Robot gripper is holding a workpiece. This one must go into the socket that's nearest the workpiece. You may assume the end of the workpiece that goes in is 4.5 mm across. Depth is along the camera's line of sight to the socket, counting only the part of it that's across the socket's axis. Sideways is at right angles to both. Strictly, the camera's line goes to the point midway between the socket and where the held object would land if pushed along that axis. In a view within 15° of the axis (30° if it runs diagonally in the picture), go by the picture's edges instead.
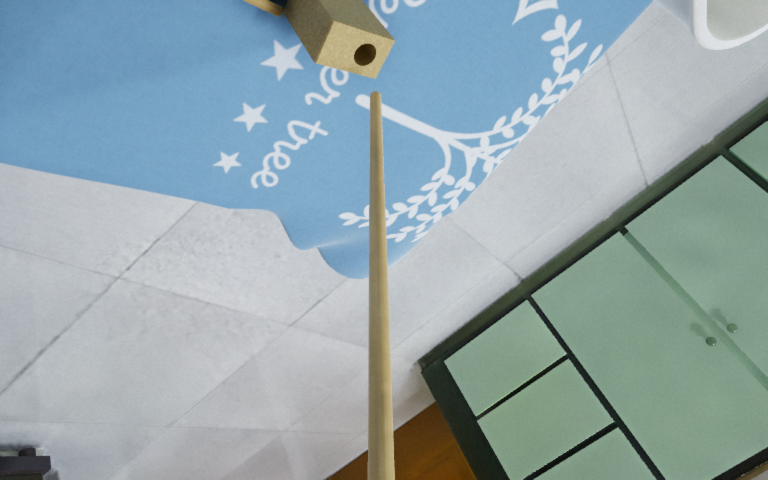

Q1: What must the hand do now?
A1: Tilt the workpiece's back end 19° right and 13° to the far side, pivoting on its leading end. Move the workpiece 6 mm right and 6 mm to the near side. Then slide it straight in.
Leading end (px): (375, 95)
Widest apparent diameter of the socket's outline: 25 px
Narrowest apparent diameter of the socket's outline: 20 px
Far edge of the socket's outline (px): (370, 62)
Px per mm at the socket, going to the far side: 2.2
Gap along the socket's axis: 14 mm
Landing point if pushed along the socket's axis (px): (361, 74)
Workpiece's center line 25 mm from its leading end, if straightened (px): (404, 135)
